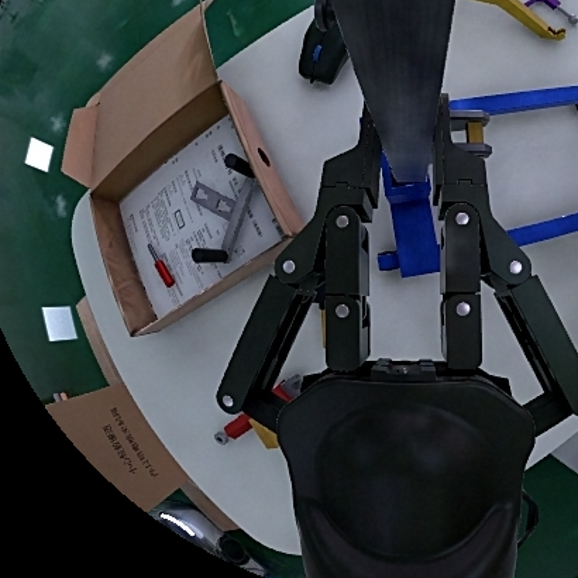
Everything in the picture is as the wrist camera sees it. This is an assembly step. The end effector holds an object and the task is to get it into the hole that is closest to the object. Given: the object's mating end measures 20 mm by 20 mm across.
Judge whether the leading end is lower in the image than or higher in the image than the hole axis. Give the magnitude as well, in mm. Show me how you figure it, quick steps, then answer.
Leading end at [411, 167], hole at [404, 170]
Gap along the axis ≈ 13.5 mm
Pushed straight in, it lands at [411, 172]
Its miss has a component of 1.5 px down in the image
Scale that way ≈ 1.41 px/mm
Offset = 1.5 / 1.41 = 1.1 mm
=> 1.1 mm lower
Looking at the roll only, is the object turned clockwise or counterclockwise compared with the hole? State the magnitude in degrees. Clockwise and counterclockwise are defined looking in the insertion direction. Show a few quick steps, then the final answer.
Across its leading end, its midline runs from [395, 167] to [426, 167]
Matched to the hole, that would run from [396, 169] to [426, 165]
So it's rolled about 9° clockwise
=> 9° clockwise
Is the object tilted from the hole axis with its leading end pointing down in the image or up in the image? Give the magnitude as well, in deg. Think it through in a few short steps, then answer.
Leading end at [411, 167]
50 mm back along its center line: [409, 145]
If it were straight, that would be at [409, 143]
The difference has a component of 2.4 px down in the image
At about 1.9 px/mm, that's 2.4 / 1.9 = 1.3 mm
Its upper end leans asin(1.3 / 50) = 1° that way, so its leading end points up in the image
=> 1° up
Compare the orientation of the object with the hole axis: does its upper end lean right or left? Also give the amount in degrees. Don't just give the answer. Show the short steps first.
Leading end at [411, 167]
50 mm back along its center line: [409, 145]
If it were straight, that would be at [409, 143]
The difference has a component of 0.5 px left
At about 2.0 px/mm, that's 0.5 / 2.0 = 0.2 mm
Its upper end leans asin(0.2 / 50) = 0° that way
=> 0°
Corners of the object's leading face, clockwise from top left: [396, 152], [426, 152], [426, 182], [395, 182]
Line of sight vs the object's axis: 13°
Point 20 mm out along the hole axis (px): [403, 163]
